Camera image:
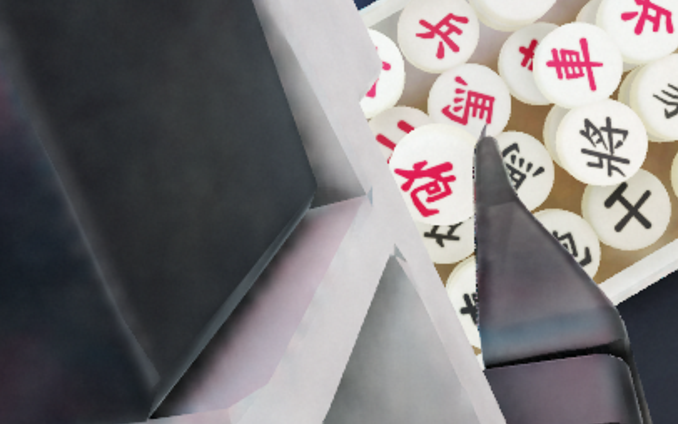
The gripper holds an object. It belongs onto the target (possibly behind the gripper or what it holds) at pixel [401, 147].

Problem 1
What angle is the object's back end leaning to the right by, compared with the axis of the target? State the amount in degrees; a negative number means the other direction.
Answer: -9
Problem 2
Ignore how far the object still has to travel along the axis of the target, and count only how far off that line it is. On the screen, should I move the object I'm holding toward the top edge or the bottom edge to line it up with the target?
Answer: top
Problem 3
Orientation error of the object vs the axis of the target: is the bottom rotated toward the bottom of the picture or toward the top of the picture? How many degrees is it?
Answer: Up, 25 degrees
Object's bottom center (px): (440,167)
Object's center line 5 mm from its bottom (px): (438,175)
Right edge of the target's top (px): (442,147)
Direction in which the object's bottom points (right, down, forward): [0.17, -0.35, 0.92]
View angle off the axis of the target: 2 degrees
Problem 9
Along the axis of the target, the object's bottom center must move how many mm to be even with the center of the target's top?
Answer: Unclear from nearly end-on: roughly 13 to 34 mm. A look from the side would help.
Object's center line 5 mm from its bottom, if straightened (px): (442,167)
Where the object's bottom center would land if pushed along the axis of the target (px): (433,168)
